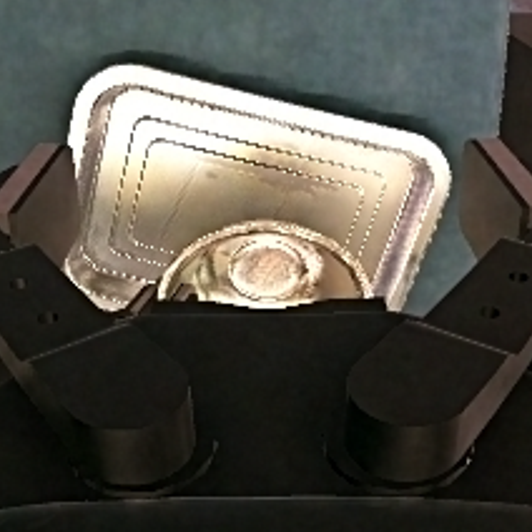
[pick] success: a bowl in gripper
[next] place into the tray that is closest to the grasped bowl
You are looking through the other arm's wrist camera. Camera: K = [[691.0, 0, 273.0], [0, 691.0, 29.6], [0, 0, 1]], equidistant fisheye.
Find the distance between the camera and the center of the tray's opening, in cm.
45.8 cm

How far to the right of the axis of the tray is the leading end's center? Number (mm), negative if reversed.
14

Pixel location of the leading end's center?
(267, 270)

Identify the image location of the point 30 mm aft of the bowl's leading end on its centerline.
(265, 299)

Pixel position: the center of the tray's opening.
(244, 230)

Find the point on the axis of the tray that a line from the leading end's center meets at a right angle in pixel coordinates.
(244, 240)

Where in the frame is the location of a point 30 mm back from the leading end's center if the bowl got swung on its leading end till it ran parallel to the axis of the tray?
(268, 296)

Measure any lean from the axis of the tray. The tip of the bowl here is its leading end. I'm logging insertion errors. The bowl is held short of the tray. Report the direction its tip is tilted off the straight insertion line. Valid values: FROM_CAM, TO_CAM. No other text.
TO_CAM

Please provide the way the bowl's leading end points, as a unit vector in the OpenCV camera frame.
[0.01, -0.30, 0.95]

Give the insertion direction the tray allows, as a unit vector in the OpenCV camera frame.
[-0.03, -0.21, 0.98]

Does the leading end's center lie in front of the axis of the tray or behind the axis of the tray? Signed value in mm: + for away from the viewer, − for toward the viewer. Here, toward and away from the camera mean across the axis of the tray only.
23

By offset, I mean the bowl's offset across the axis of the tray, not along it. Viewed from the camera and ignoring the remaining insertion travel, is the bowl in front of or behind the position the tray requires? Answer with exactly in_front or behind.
behind

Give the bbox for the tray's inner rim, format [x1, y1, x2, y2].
[60, 73, 444, 351]

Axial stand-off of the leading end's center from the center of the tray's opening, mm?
Can't tell exactly at this size: roughly 0 to 38 mm. A closer look would help.
